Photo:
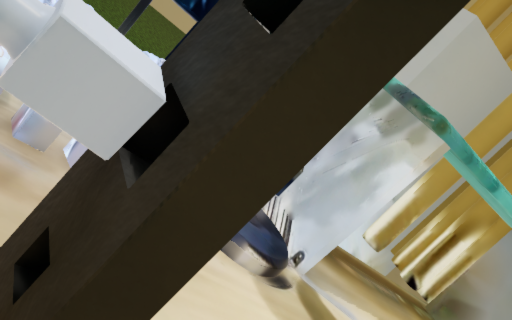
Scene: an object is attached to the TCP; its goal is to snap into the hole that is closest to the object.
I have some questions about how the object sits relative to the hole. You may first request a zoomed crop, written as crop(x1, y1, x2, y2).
crop(0, 0, 310, 310)
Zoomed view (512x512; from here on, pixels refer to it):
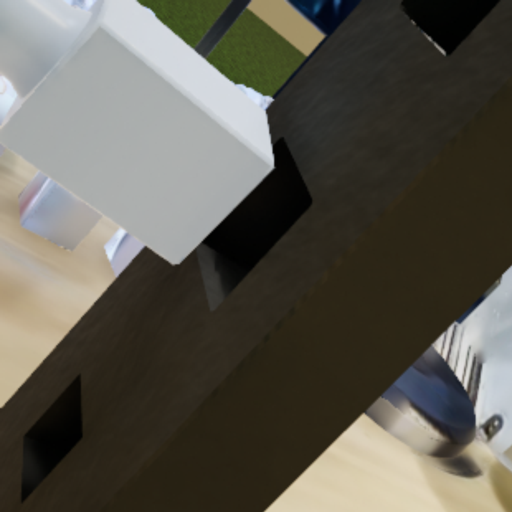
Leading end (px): (224, 187)
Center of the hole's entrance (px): (248, 220)
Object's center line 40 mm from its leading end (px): (15, 23)
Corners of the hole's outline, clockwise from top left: (282, 135), (313, 202), (210, 313), (192, 235)
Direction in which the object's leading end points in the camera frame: [0.67, 0.56, 0.48]
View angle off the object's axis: 73.5°
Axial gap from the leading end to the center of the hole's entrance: 5 mm
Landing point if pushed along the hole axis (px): (247, 202)

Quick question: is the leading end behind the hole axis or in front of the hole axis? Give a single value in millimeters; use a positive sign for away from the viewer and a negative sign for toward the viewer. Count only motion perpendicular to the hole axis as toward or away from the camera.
4

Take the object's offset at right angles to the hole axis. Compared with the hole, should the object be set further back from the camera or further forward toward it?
Further forward

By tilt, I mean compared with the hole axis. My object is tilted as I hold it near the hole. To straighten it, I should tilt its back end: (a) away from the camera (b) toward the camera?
b

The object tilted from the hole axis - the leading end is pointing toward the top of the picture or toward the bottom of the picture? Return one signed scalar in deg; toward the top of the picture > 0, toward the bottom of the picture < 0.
-4.1

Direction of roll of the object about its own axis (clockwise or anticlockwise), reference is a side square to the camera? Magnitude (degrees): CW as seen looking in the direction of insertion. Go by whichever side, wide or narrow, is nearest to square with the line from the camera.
Clockwise, 18.4°
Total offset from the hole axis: 5 mm
